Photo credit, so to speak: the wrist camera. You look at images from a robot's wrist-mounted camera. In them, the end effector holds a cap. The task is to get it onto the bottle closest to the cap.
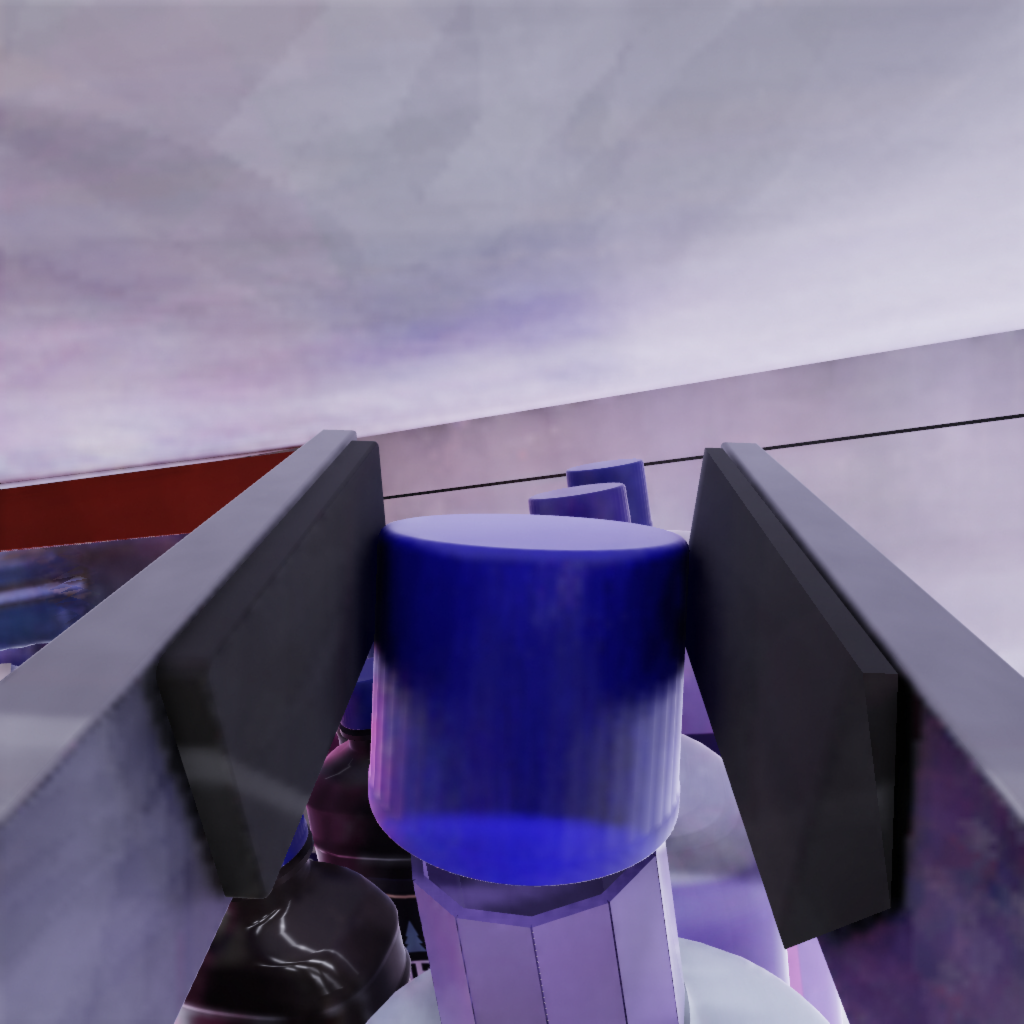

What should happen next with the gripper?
Swing the cap's top 11.1 degrees left and 2.4 degrees toward the camera, pivoting on its leading end. Then slide it straight on.

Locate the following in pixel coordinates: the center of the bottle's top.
(532, 821)

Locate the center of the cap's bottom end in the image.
(522, 779)

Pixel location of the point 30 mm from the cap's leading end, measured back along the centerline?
(531, 551)

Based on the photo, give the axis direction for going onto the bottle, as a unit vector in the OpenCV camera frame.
[0.15, 0.98, 0.14]

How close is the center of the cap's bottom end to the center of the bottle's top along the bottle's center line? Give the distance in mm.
6.2 mm

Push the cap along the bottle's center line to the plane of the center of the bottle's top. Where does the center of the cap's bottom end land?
(529, 822)
